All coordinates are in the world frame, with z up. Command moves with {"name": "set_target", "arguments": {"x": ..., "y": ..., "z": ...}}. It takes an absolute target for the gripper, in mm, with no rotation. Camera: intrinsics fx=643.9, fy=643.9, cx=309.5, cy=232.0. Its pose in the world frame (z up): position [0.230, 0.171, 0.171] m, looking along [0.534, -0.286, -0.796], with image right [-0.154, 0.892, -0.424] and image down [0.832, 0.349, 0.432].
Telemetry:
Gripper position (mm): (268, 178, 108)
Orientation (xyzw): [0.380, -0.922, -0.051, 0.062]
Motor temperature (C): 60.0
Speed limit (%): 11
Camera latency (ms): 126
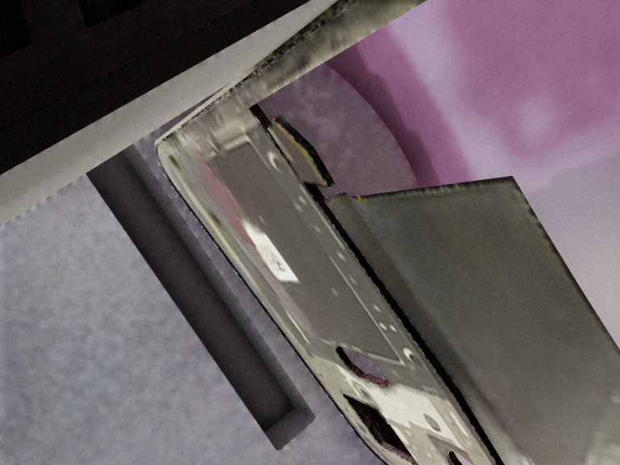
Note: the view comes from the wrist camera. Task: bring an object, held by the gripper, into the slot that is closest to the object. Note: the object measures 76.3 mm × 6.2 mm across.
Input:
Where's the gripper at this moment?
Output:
(268, 178, 108)
